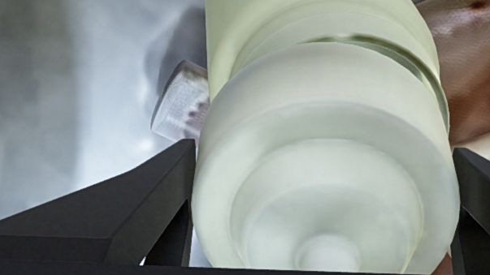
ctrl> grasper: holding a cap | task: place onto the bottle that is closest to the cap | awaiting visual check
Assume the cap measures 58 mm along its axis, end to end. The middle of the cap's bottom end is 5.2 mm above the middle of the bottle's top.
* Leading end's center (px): (322, 153)
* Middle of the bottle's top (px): (341, 136)
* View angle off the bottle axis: 29°
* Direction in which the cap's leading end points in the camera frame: [0.01, -0.51, 0.86]
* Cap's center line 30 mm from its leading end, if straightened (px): (342, 230)
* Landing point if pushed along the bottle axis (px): (319, 142)

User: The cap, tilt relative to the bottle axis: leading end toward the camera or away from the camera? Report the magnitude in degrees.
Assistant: Toward, 1°

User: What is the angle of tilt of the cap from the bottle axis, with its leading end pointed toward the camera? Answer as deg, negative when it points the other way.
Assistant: 1

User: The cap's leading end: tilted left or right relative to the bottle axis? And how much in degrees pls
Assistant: Right, 7°

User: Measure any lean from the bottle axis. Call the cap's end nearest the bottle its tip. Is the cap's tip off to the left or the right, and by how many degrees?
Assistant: The right, 7°
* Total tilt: 7°
